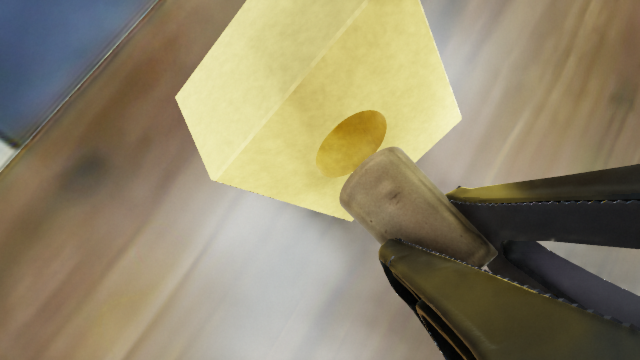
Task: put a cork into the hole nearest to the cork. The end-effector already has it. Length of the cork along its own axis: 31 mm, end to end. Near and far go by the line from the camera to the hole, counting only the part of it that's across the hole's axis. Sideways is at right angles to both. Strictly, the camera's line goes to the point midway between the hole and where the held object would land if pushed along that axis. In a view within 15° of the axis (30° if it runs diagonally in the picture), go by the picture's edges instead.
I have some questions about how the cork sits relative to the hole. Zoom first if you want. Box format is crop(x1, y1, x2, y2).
crop(260, 70, 480, 290)
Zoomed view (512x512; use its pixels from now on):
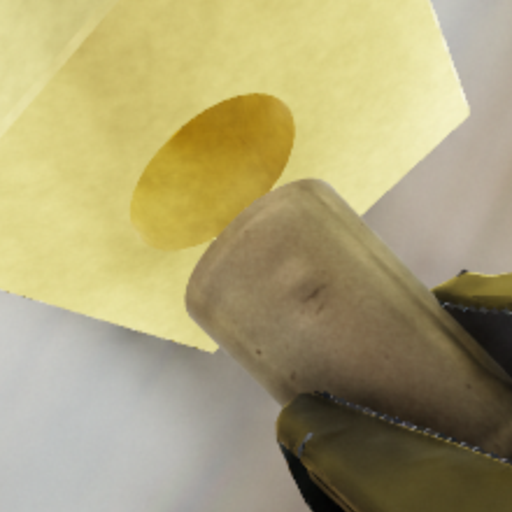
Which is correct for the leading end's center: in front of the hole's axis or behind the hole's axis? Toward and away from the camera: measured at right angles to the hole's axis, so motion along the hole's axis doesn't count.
in front
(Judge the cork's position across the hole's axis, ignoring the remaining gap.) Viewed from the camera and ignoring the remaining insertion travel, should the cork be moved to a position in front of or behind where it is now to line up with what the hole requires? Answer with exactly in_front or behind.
behind
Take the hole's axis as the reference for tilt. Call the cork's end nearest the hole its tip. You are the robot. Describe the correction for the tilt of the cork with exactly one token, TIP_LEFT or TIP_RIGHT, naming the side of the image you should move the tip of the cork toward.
TIP_RIGHT
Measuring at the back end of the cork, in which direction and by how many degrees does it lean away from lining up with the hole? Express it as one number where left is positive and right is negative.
-3°
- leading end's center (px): x=259, y=253
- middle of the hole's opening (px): x=215, y=178
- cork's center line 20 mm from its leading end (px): x=395, y=390
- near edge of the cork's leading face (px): x=228, y=219
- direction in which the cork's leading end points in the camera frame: [-0.55, -0.65, 0.52]
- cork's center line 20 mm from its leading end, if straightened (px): x=385, y=396
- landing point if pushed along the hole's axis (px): x=198, y=183
